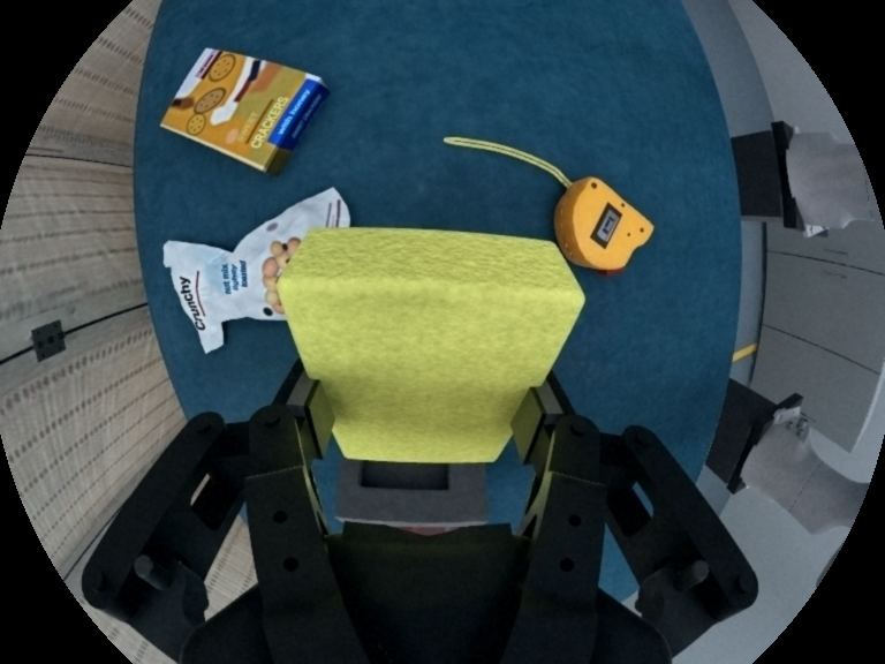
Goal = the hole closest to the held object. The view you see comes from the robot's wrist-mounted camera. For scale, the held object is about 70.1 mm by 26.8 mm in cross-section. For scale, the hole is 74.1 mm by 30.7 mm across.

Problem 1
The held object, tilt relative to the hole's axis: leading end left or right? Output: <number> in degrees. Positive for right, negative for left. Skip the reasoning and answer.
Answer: 0
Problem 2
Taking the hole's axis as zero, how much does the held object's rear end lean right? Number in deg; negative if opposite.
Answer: 0
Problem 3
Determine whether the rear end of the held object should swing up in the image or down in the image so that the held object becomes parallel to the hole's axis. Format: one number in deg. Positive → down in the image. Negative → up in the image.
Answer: +2
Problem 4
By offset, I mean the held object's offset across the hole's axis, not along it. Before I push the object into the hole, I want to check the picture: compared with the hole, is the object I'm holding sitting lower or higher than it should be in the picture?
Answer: lower
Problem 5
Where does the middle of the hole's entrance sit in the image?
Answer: [404, 471]
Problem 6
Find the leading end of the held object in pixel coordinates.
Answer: [420, 437]
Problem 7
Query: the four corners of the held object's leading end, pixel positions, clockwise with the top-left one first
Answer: [351, 410], [490, 414], [495, 462], [344, 459]
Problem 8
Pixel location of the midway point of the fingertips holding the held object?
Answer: [425, 368]
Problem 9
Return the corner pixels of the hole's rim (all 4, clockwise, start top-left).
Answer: [360, 451], [449, 454], [450, 490], [357, 486]
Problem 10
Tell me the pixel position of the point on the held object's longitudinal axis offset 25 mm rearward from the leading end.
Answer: [422, 412]
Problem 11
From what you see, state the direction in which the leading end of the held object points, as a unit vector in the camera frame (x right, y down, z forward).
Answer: [-0.09, 0.69, 0.71]
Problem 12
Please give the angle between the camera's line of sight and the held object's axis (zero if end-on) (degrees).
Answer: 25
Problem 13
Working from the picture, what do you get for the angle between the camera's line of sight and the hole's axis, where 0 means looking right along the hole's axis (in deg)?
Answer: 16
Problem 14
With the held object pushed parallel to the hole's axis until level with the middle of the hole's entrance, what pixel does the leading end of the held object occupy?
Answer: [416, 490]
